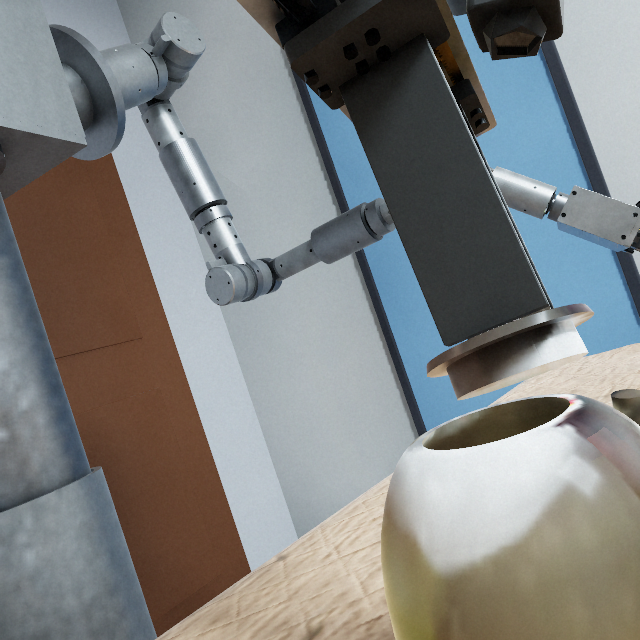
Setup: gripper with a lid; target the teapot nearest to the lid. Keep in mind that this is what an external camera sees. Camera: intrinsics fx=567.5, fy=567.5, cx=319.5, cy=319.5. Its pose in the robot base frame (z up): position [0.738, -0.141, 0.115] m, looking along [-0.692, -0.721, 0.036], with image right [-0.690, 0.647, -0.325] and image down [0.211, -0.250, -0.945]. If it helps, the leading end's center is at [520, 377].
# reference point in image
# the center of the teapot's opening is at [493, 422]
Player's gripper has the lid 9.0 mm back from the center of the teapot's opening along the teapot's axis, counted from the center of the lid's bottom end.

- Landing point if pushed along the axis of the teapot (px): [532, 409]
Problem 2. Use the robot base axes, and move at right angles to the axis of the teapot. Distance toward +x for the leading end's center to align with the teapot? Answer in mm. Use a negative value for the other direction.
7
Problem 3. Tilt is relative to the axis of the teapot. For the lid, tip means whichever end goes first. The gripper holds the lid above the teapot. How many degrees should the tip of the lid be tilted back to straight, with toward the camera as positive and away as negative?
-13°
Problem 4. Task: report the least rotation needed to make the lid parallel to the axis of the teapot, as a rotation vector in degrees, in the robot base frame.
[-10, 10, 0]
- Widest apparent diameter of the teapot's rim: 153 px
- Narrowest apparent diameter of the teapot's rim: 34 px
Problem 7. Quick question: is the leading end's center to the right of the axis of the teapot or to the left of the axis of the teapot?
Right
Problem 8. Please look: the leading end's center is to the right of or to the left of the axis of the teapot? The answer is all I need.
Right
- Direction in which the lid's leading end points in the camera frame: [0.31, 0.91, -0.27]
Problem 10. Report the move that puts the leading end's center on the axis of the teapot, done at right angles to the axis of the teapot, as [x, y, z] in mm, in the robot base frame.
[6.9, -8.2, 0.0]
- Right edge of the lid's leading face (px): [587, 353]
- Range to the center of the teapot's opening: 16.1 cm
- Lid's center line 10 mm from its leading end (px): [505, 342]
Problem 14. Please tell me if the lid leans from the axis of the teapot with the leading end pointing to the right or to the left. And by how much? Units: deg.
3° right
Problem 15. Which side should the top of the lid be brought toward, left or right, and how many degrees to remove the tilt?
Right, 3°
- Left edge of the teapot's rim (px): [421, 442]
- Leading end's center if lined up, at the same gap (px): [481, 390]
